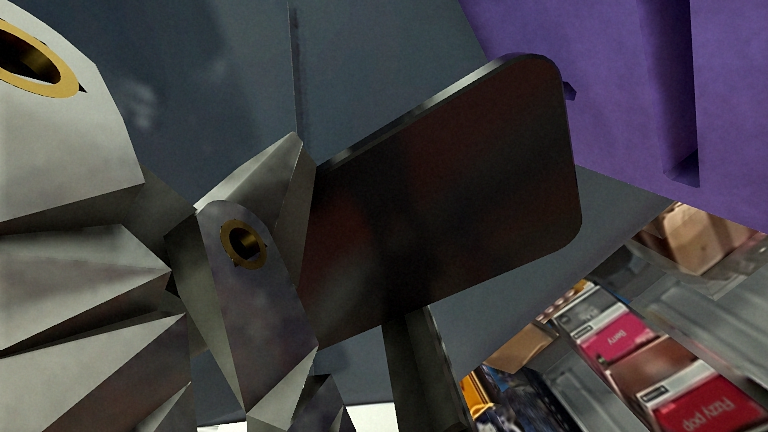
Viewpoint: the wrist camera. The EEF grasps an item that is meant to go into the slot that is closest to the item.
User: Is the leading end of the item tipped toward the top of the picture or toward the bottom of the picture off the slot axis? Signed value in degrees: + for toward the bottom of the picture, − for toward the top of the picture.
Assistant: +15
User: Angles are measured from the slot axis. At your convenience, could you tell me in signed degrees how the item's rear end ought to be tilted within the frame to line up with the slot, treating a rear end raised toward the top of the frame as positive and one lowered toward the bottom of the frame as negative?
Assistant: -15°
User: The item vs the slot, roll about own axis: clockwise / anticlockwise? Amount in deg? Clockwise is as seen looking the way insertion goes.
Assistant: Anticlockwise, 1°
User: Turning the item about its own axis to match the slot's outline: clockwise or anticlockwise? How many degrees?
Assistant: Clockwise, 1°
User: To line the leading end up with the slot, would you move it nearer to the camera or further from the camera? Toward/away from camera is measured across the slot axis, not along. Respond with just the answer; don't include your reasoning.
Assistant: Further
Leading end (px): [566, 156]
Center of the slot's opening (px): [672, 101]
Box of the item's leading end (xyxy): [541, 57, 585, 229]
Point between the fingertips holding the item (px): [352, 232]
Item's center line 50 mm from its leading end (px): [429, 223]
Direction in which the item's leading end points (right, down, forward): [0.87, -0.45, -0.21]
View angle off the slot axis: 54°
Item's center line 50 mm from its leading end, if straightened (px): [449, 253]
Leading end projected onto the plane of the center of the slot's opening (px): [653, 84]
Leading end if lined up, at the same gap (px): [583, 172]
